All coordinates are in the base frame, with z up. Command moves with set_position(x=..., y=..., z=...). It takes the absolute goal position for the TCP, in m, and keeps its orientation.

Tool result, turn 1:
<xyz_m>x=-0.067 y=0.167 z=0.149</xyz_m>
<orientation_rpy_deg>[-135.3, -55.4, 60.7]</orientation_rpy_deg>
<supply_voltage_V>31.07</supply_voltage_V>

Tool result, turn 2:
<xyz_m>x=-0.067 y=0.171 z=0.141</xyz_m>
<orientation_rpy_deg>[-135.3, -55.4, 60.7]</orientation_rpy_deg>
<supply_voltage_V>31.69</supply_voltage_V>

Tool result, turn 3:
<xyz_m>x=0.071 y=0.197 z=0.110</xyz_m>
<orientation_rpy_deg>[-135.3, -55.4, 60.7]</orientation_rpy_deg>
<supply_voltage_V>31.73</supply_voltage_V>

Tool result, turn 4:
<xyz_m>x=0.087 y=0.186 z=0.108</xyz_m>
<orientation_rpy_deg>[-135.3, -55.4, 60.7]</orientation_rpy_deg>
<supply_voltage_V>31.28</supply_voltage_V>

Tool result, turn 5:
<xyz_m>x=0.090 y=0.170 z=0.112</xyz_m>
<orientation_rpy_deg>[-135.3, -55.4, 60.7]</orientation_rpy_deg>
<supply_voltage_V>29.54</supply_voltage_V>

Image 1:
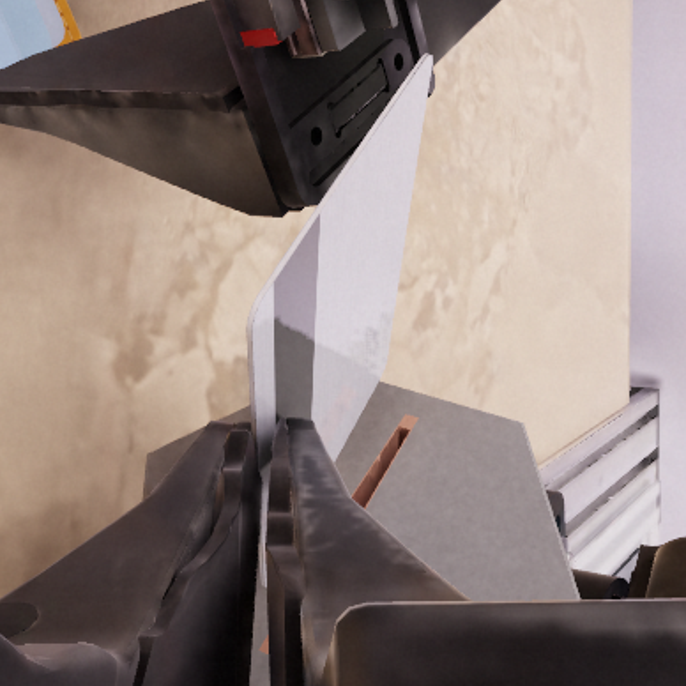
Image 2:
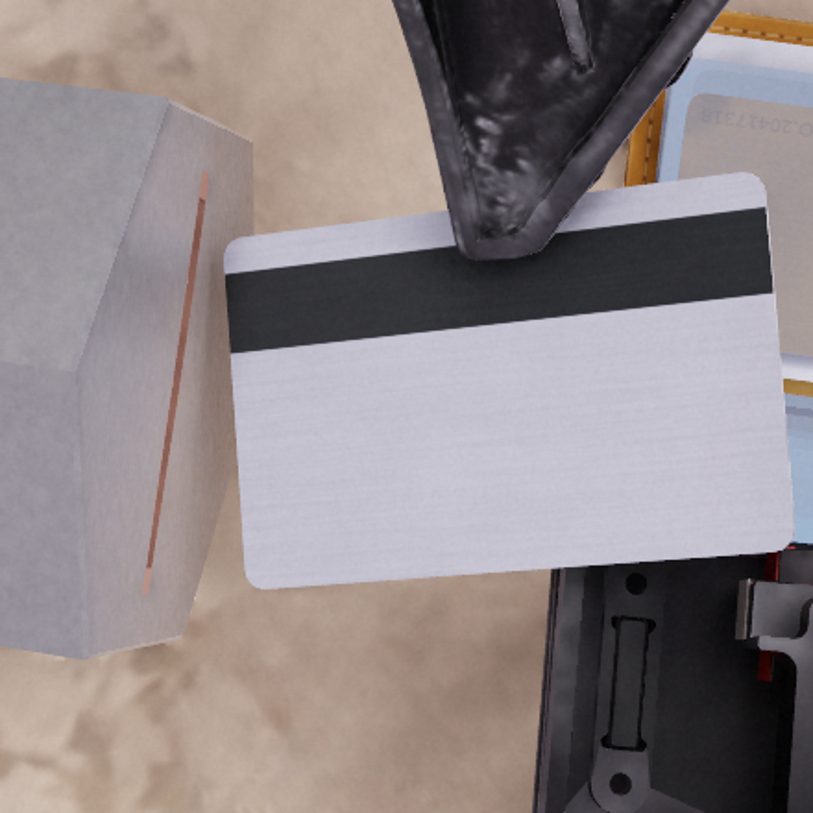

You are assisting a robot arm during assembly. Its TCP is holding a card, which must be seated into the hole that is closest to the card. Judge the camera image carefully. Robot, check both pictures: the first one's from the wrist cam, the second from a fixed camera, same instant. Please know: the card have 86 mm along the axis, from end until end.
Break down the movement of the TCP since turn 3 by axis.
x=0.019 y=-0.027 z=0.002
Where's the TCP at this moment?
x=0.090 y=0.170 z=0.112
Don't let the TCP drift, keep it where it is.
set_position(x=0.090, y=0.170, z=0.112)
